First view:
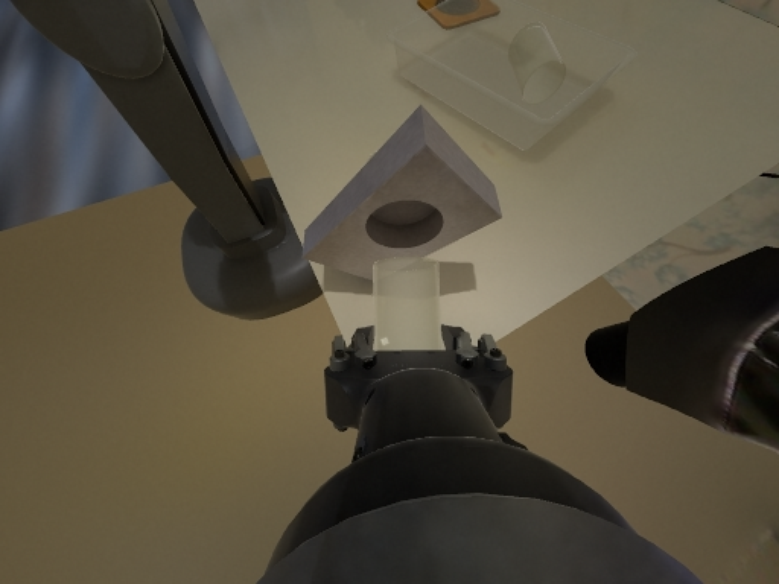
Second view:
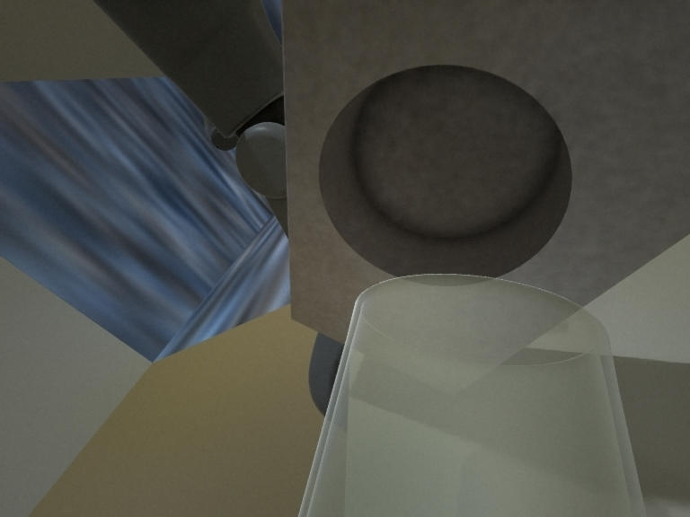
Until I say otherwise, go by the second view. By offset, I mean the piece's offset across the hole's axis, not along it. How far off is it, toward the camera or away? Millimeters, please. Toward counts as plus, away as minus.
-27.5 mm
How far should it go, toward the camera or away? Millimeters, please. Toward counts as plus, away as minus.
+27.5 mm
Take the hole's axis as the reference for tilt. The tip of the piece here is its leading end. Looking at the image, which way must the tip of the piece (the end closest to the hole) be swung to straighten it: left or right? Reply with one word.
right
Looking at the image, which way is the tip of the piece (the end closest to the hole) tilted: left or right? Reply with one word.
left
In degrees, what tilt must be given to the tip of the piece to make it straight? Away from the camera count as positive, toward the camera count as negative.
+13°
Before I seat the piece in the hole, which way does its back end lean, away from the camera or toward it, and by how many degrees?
Away from the camera, by 13 degrees.
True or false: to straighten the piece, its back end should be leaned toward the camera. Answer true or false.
true
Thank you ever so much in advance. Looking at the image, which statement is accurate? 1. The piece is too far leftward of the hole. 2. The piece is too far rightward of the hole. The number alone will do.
2
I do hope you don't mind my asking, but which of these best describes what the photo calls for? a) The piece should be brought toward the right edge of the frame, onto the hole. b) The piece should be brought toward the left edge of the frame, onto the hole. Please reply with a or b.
b
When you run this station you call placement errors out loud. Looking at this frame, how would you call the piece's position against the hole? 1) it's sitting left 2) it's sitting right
2
